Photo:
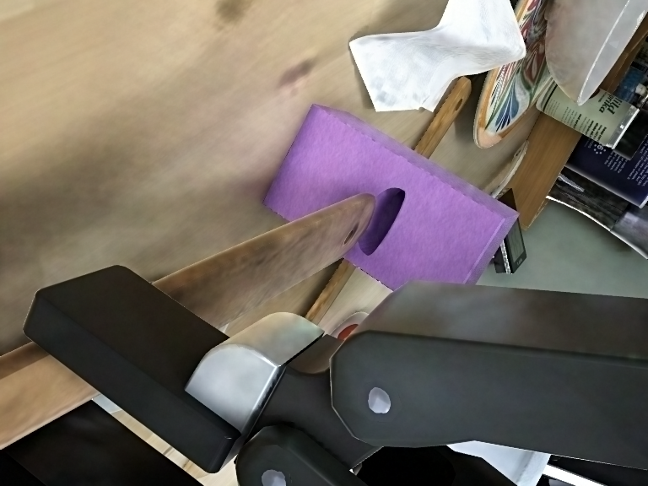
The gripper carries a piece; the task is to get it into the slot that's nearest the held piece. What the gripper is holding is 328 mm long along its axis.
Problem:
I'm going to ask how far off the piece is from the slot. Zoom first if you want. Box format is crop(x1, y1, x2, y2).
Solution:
crop(170, 50, 460, 340)
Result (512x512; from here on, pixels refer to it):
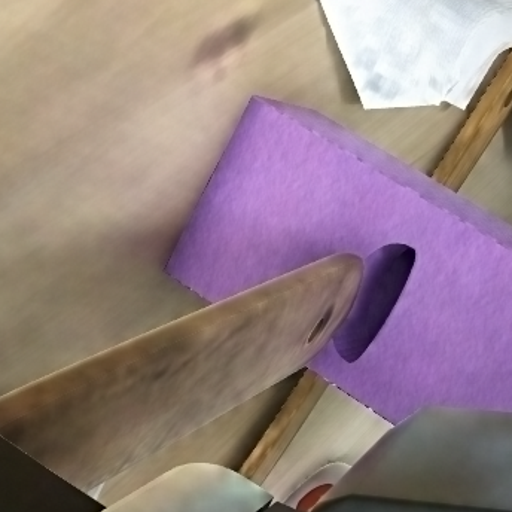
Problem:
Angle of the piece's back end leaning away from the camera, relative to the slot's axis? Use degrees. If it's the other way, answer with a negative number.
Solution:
-2
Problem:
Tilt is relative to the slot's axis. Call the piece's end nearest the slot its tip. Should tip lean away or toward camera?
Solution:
toward
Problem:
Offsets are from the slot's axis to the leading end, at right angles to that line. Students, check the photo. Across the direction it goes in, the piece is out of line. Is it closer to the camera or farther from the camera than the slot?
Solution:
Farther
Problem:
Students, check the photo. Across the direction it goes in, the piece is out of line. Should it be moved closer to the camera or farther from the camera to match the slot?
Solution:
Closer
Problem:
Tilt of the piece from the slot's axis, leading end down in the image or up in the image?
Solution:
Up
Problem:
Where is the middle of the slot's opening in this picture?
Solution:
(368, 299)
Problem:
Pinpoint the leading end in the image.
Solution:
(330, 300)
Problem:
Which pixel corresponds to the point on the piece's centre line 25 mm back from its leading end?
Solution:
(293, 318)
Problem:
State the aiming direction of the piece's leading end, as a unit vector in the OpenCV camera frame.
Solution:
[0.34, -0.17, 0.92]
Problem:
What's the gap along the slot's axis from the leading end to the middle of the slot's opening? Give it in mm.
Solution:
2.1 mm
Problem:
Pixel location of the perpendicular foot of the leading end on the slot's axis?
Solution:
(365, 299)
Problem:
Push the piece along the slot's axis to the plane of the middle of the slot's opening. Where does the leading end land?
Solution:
(333, 299)
